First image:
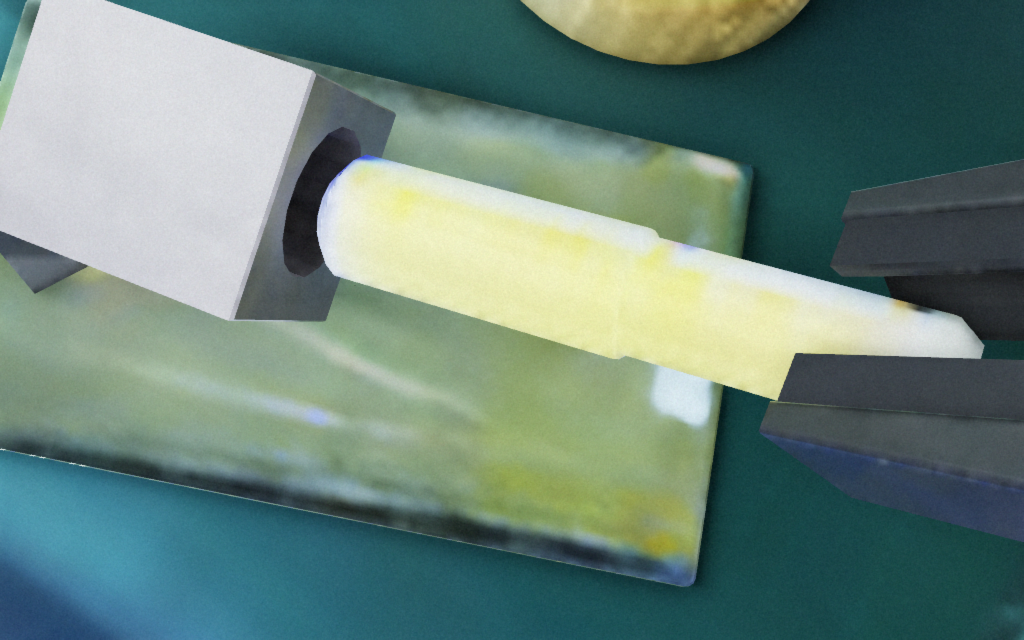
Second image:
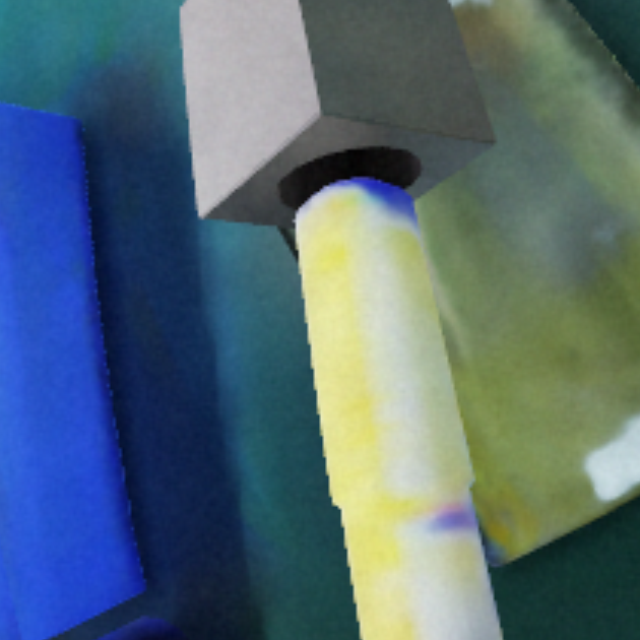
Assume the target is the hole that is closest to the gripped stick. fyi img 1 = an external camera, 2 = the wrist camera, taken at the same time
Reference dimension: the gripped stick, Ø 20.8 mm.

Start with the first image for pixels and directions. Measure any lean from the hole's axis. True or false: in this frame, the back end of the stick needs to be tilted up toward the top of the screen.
False

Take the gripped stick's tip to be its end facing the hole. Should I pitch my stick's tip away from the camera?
No.

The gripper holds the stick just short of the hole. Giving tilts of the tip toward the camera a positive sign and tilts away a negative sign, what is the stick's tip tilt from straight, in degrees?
-7°

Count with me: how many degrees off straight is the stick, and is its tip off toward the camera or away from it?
7 degrees, away from the camera.
